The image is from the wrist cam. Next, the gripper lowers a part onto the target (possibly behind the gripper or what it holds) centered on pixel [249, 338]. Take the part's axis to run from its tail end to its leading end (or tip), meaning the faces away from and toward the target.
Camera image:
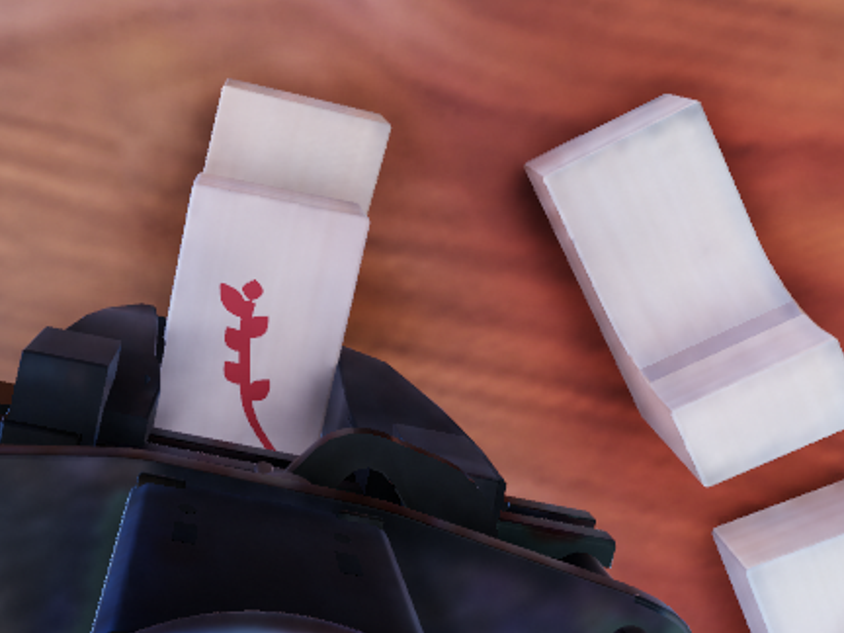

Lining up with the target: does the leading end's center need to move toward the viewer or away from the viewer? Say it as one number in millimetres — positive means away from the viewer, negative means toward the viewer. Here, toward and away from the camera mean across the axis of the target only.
-0.2
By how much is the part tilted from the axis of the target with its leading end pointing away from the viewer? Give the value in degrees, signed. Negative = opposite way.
+3
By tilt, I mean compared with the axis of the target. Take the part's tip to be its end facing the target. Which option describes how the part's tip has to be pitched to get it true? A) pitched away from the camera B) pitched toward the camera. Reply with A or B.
B
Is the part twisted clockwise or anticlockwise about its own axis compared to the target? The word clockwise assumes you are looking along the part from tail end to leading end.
Anticlockwise
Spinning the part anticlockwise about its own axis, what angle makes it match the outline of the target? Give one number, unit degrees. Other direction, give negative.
-2
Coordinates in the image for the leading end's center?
(246, 347)
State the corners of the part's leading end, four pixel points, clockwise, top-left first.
(197, 171), (360, 203), (291, 511), (138, 482)
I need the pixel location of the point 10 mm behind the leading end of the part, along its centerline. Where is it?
(246, 366)
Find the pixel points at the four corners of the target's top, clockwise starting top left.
(221, 82), (394, 123), (273, 563), (120, 528)
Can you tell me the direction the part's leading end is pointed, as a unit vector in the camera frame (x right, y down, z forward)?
[0.02, -0.18, 0.98]
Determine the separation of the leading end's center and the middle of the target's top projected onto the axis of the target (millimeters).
4.0 mm
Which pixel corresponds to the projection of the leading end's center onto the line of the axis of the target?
(248, 346)
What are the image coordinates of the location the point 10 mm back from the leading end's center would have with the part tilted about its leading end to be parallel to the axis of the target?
(244, 369)
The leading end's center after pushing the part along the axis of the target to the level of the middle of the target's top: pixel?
(246, 339)
